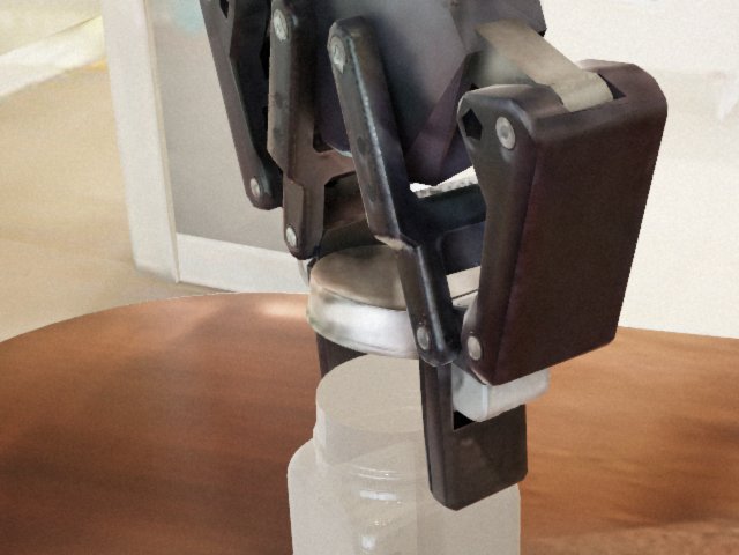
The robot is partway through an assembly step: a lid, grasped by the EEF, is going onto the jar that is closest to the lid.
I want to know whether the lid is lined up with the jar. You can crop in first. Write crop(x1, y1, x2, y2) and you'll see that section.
crop(200, 185, 570, 555)
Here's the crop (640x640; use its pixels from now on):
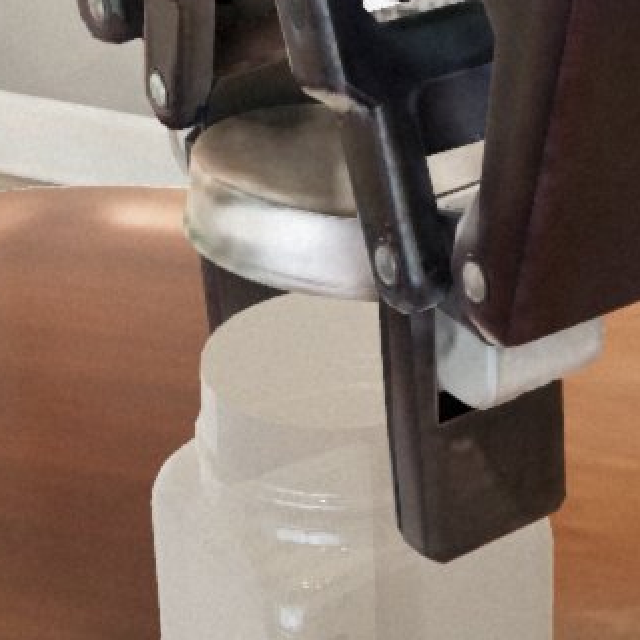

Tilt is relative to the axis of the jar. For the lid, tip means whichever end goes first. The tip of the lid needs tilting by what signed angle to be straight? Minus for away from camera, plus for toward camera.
-6°

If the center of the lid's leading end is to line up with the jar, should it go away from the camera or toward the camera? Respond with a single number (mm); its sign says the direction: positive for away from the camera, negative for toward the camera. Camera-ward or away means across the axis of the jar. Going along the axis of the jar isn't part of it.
-3.9

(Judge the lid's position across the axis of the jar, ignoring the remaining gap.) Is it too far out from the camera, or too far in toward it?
Too far out from the camera, 3.9 mm.

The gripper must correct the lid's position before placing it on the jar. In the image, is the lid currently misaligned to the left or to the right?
To the right

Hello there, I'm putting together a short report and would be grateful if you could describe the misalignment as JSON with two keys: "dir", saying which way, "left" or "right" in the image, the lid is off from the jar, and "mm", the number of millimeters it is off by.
{"dir": "right", "mm": 3.0}

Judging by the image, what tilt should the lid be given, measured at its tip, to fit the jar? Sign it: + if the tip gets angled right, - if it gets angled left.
6°
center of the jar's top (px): [341, 352]
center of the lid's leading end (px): [359, 234]
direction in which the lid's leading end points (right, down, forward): [-0.06, 0.94, 0.34]
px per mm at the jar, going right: 7.7
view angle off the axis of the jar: 59 deg

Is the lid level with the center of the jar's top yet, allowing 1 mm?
no
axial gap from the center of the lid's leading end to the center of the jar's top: 15.0 mm
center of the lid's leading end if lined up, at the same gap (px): [336, 249]
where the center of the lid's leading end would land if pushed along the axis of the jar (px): [363, 336]
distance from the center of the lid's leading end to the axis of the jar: 4.9 mm
